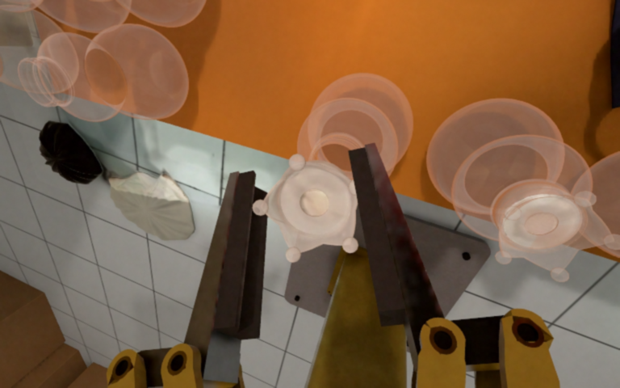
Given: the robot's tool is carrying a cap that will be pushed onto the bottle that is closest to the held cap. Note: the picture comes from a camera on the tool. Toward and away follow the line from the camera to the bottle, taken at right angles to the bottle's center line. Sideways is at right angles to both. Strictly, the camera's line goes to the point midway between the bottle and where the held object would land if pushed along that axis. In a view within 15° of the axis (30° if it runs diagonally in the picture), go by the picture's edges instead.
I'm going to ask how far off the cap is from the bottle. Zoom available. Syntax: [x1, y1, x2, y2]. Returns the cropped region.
[230, 140, 380, 290]
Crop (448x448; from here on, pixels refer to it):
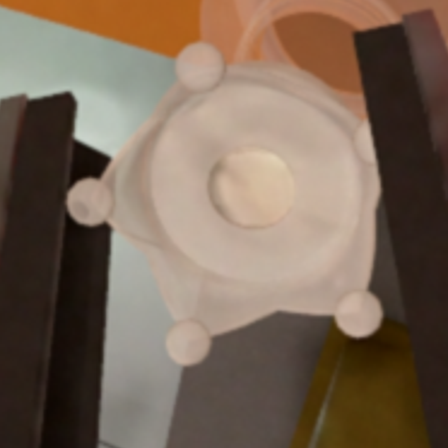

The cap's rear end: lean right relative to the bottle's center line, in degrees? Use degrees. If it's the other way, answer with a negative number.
+4

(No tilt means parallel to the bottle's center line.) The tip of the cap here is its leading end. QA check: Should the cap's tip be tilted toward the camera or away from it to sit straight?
The tip should be tilted 14° toward the camera.

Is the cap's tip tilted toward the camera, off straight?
No.

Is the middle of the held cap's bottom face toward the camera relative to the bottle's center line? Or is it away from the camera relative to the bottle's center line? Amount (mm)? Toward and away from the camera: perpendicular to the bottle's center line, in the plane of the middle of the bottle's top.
4.6 mm away

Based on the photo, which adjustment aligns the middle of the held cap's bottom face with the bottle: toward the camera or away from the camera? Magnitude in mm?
4.6 mm toward
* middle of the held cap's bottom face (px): (260, 162)
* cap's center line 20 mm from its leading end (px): (248, 198)
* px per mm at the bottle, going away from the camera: 4.2
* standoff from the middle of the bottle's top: 30.6 mm
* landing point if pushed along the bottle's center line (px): (298, 101)
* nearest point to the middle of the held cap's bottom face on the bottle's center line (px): (275, 146)
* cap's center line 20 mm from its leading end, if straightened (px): (227, 216)
